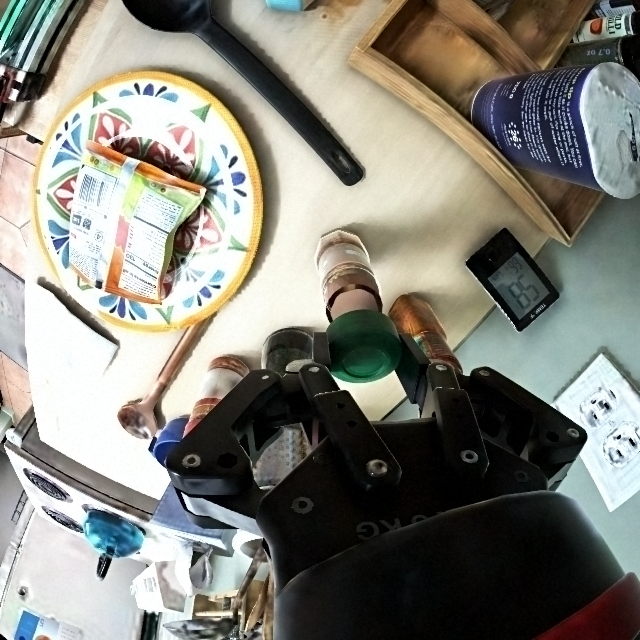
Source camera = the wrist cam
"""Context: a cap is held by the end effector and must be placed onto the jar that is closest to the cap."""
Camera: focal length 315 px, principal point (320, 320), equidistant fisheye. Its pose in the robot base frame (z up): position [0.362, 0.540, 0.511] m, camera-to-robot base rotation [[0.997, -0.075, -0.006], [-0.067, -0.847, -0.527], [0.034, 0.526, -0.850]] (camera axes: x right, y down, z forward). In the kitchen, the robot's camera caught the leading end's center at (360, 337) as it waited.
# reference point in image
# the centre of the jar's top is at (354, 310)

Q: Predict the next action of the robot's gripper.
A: Swing the cap's rear end 3.3 deg right and 7.9 deg toward the camera, pivoting on its leading end. Move the cap 0.0021 m toward the camera. Then push it straight on.

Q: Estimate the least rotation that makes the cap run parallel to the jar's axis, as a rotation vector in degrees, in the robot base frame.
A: [-8, 2, 0]

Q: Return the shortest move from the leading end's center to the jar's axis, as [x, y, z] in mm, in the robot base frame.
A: [-0.1, 2.1, 0.0]

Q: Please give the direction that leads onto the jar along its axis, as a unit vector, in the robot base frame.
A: [0.00, 0.00, -1.00]
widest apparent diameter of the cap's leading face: 73 px
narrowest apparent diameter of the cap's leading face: 53 px
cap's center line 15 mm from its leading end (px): (363, 357)
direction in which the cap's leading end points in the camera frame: [-0.02, -0.65, 0.76]
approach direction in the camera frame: [-0.03, -0.53, 0.85]
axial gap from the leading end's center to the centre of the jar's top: 0.0262 m
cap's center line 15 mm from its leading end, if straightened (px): (364, 354)
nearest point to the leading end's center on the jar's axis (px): (360, 334)
